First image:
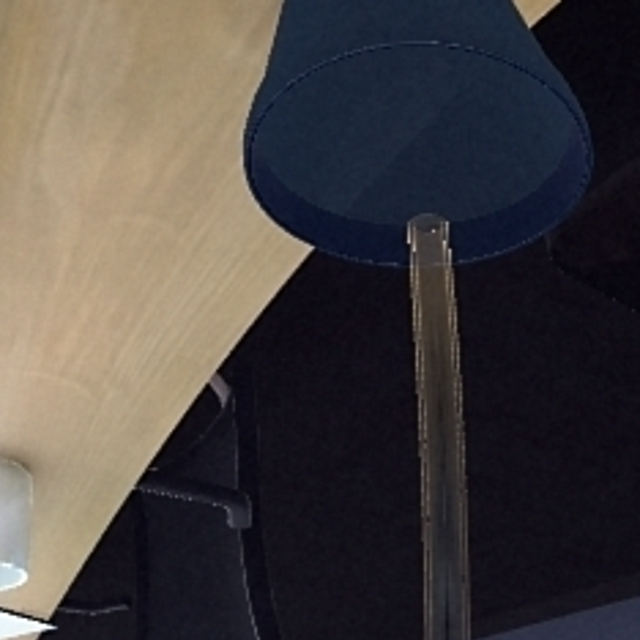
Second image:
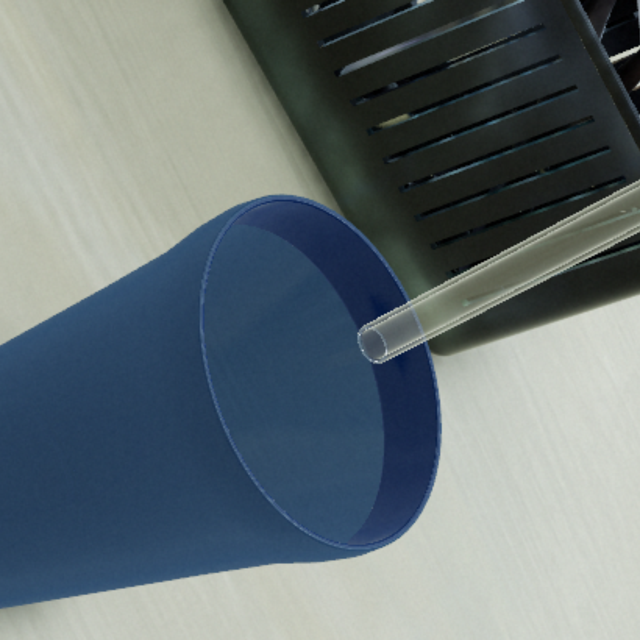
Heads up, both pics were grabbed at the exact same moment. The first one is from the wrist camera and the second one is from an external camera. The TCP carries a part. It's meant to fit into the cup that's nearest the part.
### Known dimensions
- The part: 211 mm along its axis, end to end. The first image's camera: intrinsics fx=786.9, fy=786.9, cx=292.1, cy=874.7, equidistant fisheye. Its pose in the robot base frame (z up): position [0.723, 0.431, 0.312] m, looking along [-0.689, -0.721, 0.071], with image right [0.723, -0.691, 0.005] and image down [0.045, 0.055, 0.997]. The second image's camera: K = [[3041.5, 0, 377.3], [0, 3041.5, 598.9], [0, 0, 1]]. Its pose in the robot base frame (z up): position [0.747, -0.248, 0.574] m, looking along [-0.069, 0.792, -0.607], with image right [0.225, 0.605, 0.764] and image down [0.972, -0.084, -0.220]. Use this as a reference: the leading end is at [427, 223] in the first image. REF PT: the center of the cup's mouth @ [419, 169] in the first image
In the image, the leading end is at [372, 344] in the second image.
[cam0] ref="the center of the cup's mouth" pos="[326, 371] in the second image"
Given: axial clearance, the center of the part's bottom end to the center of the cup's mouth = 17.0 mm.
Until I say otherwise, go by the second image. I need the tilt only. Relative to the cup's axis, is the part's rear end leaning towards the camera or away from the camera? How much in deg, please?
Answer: Towards, 5°
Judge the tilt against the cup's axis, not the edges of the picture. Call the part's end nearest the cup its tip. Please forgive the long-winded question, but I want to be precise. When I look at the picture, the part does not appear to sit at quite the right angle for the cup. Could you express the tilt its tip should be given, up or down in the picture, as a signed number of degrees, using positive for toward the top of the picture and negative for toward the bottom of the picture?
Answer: +6°
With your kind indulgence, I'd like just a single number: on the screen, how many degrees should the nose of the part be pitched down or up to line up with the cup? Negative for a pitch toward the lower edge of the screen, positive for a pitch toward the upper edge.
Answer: +6°
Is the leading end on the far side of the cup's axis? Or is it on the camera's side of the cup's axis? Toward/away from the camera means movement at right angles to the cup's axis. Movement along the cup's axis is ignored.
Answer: Camera's side
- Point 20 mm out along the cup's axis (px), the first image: [426, 222]
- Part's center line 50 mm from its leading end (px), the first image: [439, 398]
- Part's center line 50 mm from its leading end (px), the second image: [529, 263]
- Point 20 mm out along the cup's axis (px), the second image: [392, 348]
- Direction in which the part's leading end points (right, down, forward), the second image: [-0.68, 0.29, 0.68]
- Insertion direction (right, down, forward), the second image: [-0.76, 0.22, 0.61]
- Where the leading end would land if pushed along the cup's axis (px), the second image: [315, 364]
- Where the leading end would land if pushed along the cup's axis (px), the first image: [421, 178]
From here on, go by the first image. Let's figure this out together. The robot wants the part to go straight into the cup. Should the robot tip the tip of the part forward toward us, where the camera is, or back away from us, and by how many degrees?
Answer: Back away from us, 8 degrees.
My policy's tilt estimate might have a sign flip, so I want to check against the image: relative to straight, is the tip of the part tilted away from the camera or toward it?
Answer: The tip is tilted toward the camera.
